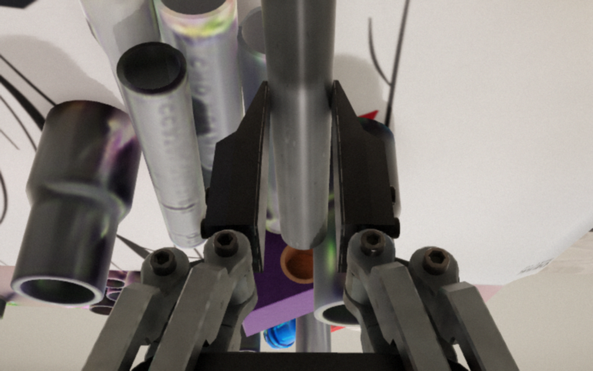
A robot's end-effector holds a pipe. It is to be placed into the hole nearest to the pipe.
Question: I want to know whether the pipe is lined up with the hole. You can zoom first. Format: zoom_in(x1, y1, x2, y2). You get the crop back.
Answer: zoom_in(90, 70, 370, 350)
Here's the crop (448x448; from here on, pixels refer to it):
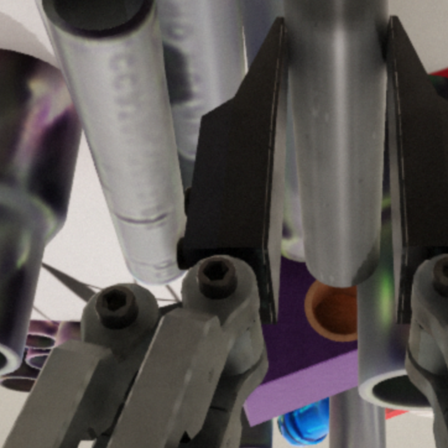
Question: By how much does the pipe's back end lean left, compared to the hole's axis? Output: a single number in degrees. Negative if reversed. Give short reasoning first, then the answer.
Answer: Leading end at [341, 256]
50 mm back along its center line: [339, 130]
If it were straight, that would be at [352, 150]
The difference has a component of 15.6 px left
At about 4.73 px/mm, that's 15.6 / 4.73 = 3.3 mm
Its back end leans asin(3.3 / 50) = 4° that way, so its leading end points right
Answer: 4
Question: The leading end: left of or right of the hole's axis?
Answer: left
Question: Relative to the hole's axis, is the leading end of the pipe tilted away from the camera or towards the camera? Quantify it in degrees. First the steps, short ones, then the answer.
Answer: If it were straight, the pipe would be seen about 26° from end-on
It's seen about 32° from end-on
Its back end leans 32 - 26 = 6° away from the camera, so its leading end points towards the camera
Answer: 6° towards
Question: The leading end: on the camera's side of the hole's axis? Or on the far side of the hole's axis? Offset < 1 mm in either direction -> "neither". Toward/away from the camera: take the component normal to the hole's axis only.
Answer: camera's side
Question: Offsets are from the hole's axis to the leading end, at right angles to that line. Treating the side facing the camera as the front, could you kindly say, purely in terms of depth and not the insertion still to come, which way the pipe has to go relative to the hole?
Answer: Toward the back
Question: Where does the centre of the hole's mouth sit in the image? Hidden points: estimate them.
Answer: [342, 305]
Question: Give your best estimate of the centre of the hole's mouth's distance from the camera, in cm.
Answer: 29.0 cm
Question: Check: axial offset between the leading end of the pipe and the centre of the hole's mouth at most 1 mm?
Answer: no
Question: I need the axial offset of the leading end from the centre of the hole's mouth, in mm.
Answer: 59.8
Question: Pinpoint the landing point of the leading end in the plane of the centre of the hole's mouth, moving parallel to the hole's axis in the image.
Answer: [333, 340]
